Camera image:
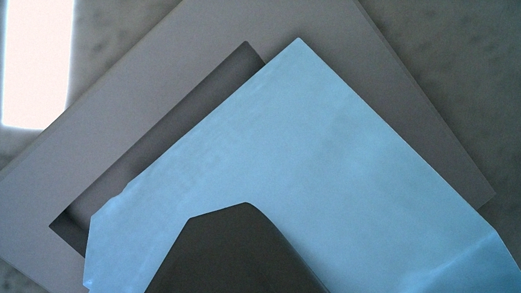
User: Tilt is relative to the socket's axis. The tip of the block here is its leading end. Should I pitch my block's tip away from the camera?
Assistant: Yes.

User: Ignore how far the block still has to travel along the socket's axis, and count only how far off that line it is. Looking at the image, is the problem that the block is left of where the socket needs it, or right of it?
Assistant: It's right of it.

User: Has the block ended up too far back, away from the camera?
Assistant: No

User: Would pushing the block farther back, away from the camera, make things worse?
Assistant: No
